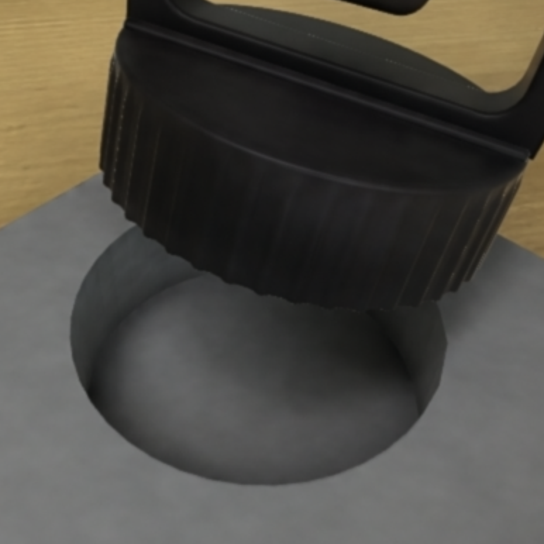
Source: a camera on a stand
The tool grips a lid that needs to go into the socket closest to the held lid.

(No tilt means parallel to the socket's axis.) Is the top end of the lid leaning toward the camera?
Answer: No
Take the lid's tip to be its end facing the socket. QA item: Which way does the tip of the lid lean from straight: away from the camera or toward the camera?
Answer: The tip leans 11° toward the camera.
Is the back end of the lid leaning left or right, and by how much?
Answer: Right, 9°
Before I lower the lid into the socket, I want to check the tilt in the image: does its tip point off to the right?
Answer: No
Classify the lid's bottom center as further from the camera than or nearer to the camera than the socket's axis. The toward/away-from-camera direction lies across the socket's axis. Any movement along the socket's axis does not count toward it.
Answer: Further
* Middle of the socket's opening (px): (261, 313)
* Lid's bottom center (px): (296, 187)
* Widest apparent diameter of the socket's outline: 376 px
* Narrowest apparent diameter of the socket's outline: 289 px
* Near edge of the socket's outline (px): (241, 486)
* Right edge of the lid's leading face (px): (479, 231)
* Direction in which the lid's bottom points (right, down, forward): [-0.23, 0.79, 0.57]
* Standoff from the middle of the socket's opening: 23.6 mm
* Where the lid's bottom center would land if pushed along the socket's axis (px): (285, 277)
